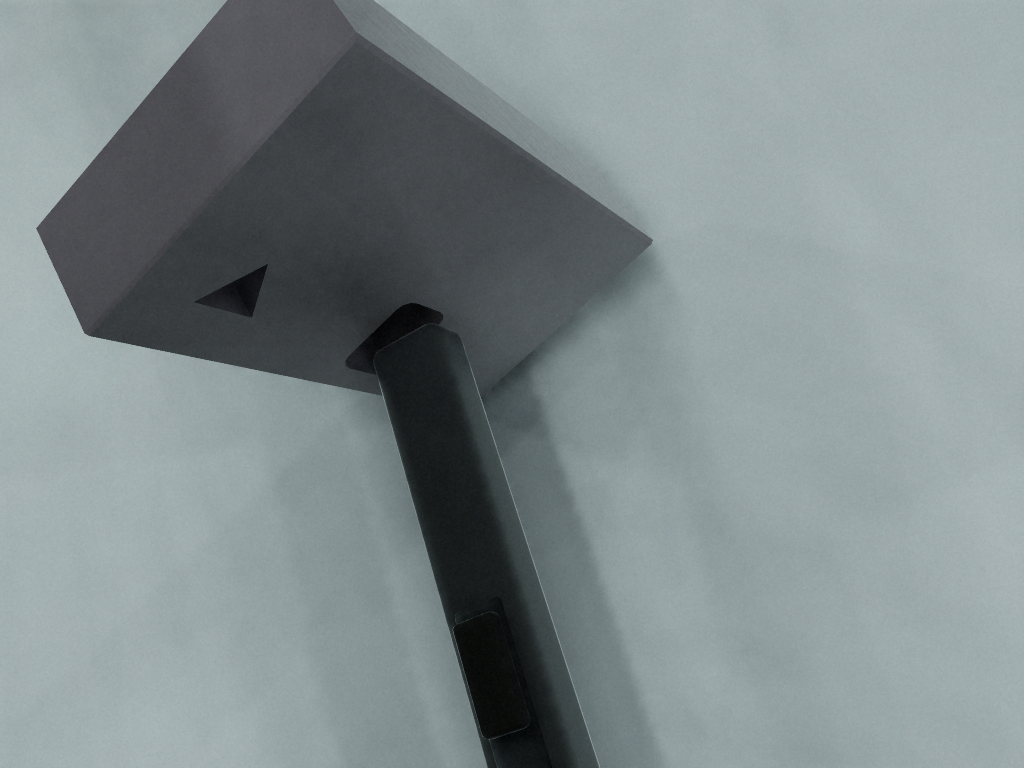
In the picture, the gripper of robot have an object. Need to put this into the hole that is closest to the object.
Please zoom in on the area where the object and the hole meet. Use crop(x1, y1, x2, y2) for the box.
crop(250, 230, 710, 690)
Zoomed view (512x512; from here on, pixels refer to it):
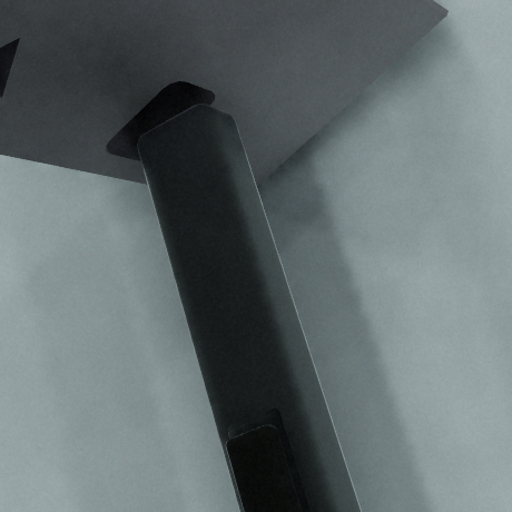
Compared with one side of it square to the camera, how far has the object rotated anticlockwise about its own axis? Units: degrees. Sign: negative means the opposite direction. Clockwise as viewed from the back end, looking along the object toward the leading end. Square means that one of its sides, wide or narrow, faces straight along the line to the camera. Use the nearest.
30
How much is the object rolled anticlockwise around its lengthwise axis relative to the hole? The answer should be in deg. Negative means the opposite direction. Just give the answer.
0
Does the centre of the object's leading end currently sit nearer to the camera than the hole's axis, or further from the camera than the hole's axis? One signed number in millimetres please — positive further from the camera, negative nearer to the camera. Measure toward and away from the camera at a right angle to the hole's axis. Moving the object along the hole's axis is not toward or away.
-2.9
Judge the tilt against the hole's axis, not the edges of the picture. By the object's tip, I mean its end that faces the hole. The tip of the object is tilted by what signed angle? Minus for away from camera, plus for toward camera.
+3°
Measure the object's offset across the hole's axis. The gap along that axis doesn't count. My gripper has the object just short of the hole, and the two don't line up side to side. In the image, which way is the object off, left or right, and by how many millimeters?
Right, 2.6 mm
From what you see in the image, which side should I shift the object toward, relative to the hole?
The left
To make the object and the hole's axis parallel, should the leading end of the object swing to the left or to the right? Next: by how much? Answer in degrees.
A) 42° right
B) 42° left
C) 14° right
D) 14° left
D
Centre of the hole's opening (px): (161, 122)
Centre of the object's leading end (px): (183, 123)
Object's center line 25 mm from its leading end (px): (231, 283)
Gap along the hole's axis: 3.6 mm
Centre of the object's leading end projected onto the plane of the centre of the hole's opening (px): (171, 104)
